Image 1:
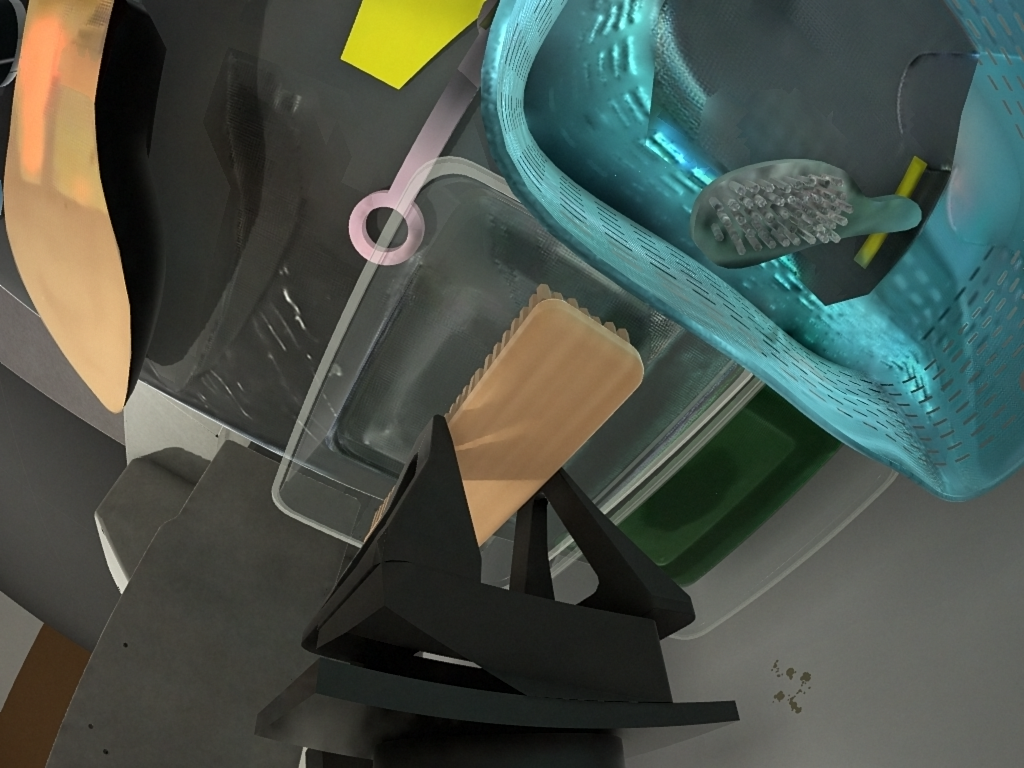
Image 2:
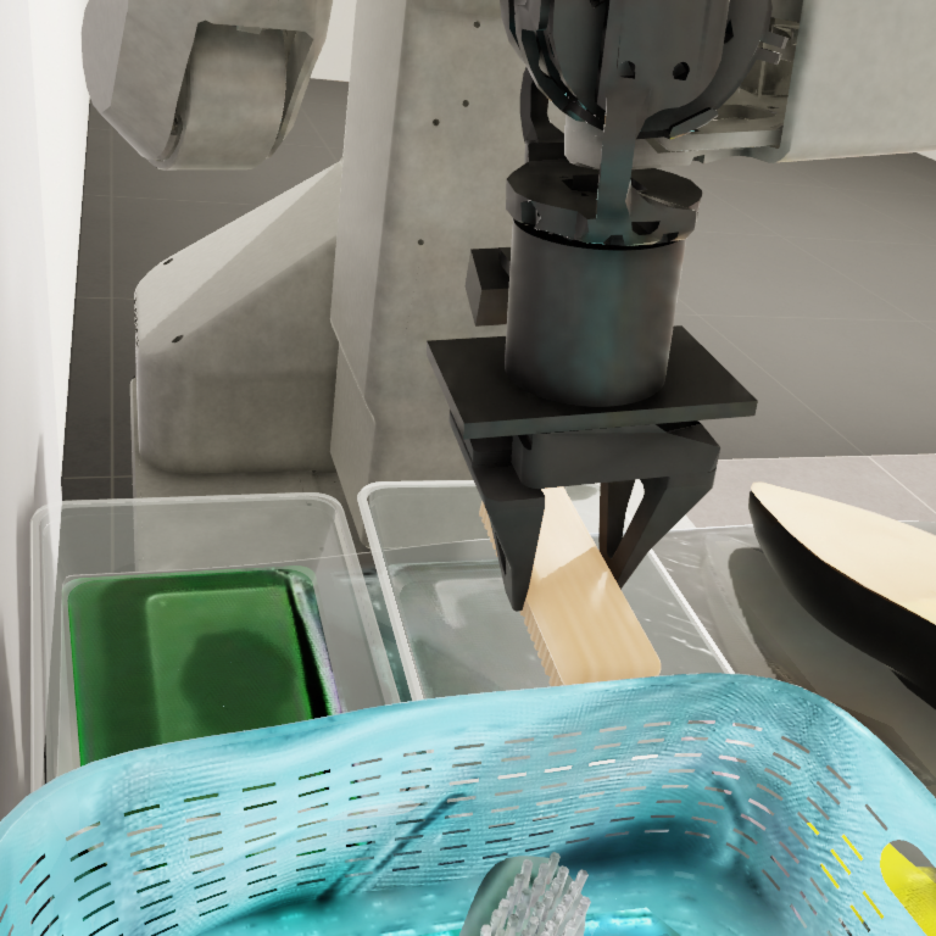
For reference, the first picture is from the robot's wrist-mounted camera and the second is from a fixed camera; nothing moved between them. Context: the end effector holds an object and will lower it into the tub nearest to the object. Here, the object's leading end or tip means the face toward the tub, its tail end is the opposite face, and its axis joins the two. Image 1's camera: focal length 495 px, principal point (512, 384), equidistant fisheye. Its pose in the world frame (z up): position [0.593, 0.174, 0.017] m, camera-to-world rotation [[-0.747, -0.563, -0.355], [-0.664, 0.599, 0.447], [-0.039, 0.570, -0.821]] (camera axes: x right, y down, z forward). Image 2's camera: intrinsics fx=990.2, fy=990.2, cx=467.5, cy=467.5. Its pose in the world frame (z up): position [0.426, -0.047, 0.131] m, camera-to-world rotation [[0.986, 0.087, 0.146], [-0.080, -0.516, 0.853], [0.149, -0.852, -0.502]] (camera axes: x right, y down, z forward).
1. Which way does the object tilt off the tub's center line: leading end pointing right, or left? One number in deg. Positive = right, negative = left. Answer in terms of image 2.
-1
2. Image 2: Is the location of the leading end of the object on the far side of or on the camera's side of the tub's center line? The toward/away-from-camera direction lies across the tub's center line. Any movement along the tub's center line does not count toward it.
Camera's side
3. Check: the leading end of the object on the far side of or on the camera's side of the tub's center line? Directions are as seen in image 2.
Camera's side
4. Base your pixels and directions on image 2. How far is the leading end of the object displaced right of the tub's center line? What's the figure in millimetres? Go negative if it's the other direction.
5
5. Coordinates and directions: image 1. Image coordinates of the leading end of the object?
(480, 439)
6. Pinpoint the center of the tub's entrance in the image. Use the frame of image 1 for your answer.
(476, 448)
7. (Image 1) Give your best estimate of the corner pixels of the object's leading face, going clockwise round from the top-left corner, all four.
(545, 275), (630, 331), (438, 543), (374, 513)
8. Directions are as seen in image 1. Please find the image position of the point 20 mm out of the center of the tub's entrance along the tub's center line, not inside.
(471, 486)
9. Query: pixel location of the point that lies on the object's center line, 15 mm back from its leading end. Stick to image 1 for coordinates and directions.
(475, 467)
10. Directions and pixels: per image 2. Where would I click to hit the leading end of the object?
(552, 602)
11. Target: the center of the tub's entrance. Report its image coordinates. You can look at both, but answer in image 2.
(541, 597)
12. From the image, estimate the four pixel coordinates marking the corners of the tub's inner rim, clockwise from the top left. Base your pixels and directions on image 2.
(360, 482), (603, 481), (779, 747), (445, 778)
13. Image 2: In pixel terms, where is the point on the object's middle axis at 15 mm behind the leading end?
(560, 574)
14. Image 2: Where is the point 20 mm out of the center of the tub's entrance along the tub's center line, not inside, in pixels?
(550, 559)
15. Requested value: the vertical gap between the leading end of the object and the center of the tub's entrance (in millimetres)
3
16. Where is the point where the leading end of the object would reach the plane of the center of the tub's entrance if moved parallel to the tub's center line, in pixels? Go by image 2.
(551, 607)
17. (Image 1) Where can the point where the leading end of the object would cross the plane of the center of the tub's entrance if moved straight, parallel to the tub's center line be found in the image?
(480, 434)
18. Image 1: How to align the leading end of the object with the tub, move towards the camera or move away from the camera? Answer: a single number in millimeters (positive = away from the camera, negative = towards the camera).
7
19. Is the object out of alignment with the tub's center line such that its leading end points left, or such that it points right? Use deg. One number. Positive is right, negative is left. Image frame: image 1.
1
